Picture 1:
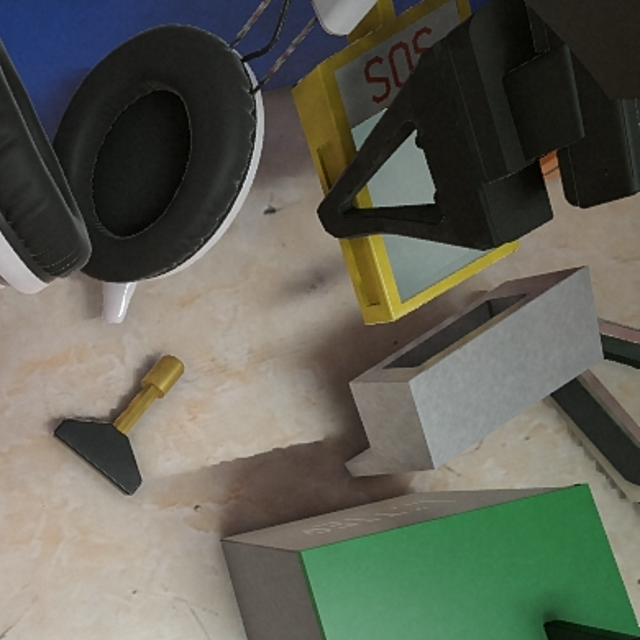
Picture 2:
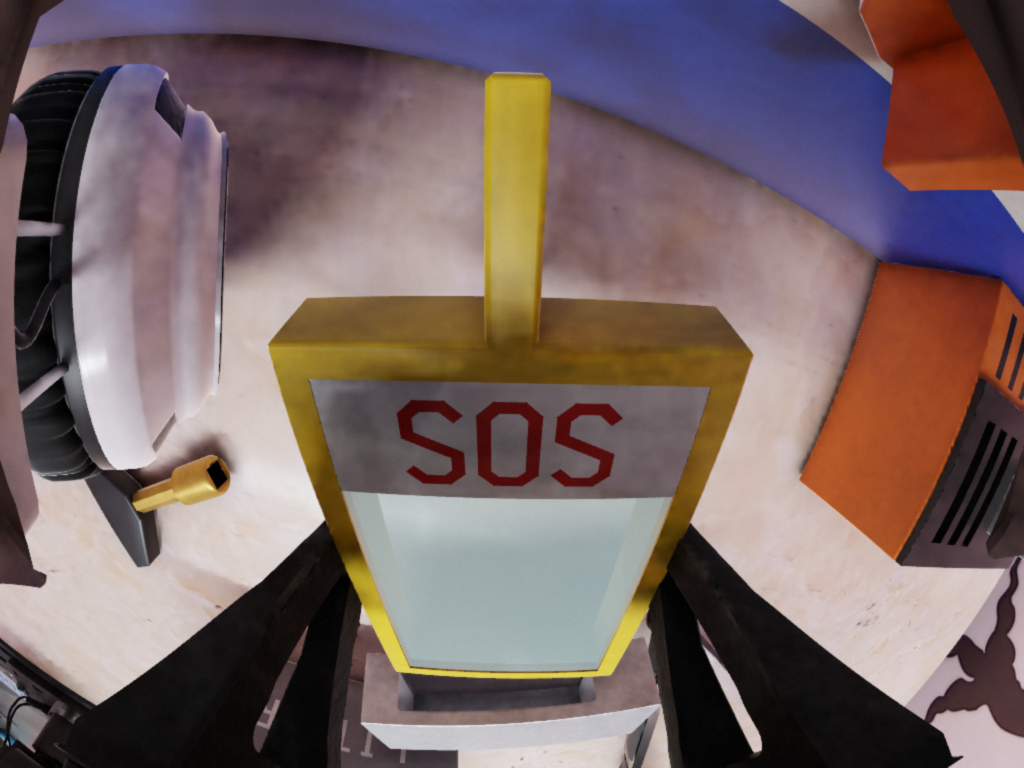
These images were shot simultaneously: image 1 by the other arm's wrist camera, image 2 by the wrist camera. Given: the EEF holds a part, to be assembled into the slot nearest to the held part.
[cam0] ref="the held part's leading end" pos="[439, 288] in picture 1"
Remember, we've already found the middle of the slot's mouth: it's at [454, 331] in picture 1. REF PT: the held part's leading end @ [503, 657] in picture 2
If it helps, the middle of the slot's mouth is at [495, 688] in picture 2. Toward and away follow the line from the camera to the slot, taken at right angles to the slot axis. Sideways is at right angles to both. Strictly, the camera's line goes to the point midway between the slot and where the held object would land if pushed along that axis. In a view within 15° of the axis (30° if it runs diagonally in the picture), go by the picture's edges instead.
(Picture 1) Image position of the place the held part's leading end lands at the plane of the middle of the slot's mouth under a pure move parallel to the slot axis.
[450, 329]
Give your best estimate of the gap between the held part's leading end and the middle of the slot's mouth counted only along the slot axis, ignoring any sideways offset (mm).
23 mm
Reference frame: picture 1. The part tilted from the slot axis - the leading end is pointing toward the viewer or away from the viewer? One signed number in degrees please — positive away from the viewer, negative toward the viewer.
-1.0
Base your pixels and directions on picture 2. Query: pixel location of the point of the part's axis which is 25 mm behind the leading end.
[504, 625]
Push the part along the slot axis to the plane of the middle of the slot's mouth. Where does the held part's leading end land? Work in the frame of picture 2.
[504, 678]
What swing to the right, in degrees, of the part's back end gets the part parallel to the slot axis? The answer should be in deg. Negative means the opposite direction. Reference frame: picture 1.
0.0
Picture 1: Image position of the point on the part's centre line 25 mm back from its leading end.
[427, 241]
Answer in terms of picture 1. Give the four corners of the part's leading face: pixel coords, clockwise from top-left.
[363, 325], [482, 256], [522, 247], [394, 321]
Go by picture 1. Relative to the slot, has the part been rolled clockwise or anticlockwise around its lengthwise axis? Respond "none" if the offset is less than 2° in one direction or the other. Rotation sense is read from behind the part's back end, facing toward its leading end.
Clockwise
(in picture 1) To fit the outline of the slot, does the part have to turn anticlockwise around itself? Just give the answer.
Yes
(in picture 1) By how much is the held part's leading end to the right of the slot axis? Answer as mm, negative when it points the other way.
-1
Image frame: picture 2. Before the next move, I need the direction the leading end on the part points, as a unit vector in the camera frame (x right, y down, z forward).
[-0.02, 0.82, 0.57]
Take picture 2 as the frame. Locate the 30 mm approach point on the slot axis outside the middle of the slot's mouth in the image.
[494, 661]
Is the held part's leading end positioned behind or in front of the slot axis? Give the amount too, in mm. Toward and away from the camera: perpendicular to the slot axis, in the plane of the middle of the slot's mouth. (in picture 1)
Behind, 5 mm
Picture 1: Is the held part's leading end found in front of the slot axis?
No
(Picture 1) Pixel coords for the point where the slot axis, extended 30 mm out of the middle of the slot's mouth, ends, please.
[439, 277]
